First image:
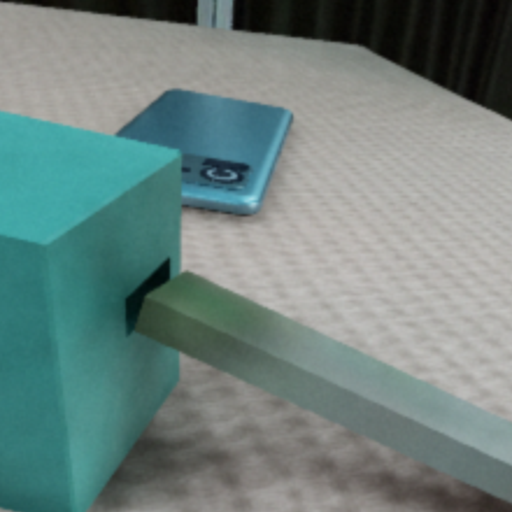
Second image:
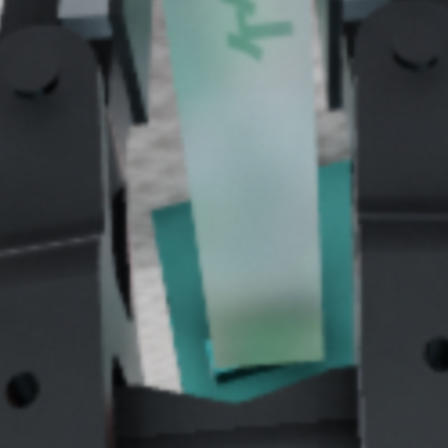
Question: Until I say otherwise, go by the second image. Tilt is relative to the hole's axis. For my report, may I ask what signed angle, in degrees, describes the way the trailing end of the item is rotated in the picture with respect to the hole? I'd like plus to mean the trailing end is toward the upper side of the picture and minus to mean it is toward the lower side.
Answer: +13°

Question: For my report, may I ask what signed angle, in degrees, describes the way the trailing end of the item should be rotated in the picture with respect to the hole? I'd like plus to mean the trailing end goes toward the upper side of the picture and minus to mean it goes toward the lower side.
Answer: -13°

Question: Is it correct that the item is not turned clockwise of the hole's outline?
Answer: No

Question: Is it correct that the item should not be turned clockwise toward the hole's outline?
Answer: Yes

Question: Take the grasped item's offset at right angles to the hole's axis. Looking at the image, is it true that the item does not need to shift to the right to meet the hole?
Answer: Yes
